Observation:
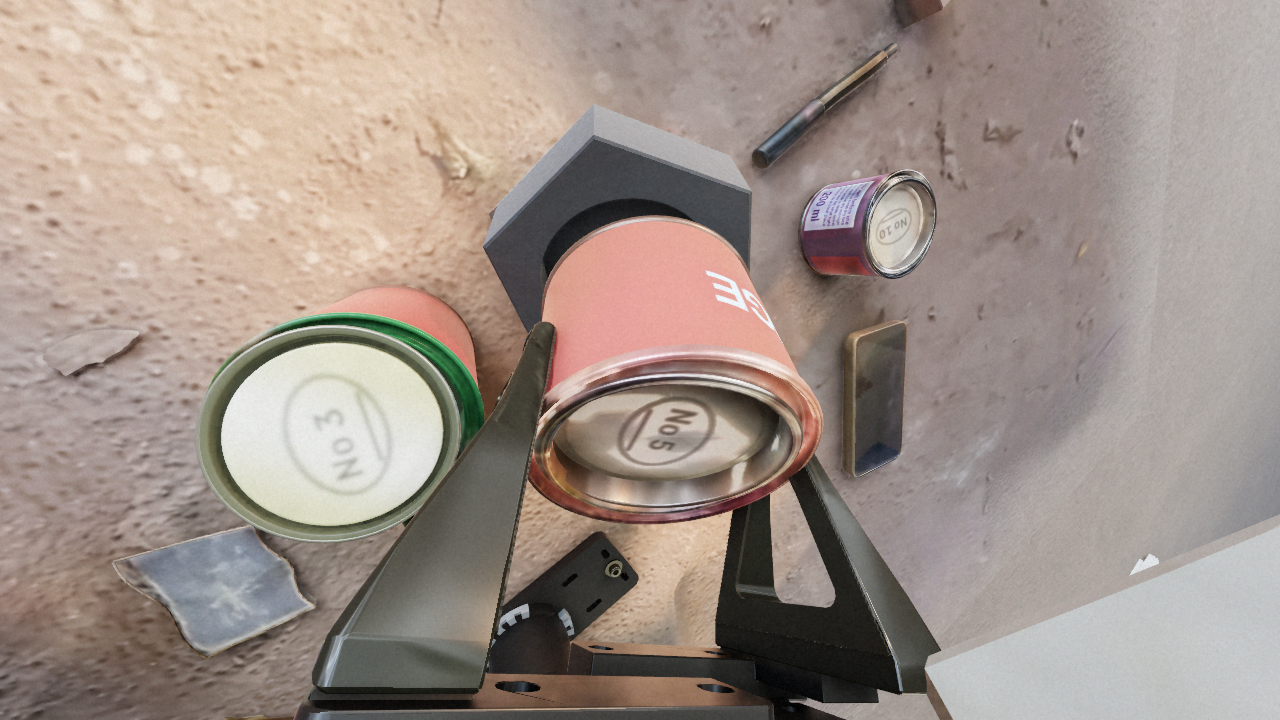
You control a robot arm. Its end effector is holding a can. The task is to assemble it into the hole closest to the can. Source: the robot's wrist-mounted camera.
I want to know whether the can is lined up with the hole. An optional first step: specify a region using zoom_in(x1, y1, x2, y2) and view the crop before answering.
zoom_in(400, 90, 970, 660)
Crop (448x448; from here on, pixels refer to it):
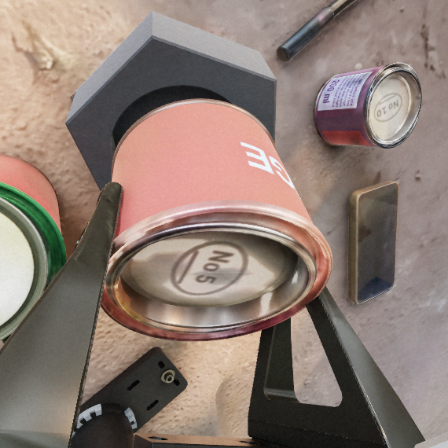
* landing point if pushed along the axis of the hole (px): (187, 128)
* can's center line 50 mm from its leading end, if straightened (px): (207, 263)

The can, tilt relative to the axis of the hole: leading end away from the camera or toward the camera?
away

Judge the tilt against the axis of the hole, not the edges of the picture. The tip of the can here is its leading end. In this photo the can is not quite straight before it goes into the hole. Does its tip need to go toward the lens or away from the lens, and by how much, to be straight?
Toward the lens, 2.5°
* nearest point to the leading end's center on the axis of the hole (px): (185, 203)

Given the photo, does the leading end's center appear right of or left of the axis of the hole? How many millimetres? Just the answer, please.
right, 6 mm
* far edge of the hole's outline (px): (186, 201)
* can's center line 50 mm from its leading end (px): (205, 259)

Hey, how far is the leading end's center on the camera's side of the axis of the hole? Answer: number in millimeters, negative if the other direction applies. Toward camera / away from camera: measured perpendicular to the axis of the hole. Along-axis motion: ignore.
16

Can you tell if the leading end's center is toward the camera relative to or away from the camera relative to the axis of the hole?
toward

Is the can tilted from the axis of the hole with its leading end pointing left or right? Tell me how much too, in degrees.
right, 0.7°
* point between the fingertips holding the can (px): (210, 223)
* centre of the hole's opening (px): (180, 152)
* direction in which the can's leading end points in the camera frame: [-0.06, -0.69, 0.72]
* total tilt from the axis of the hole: 2.6°
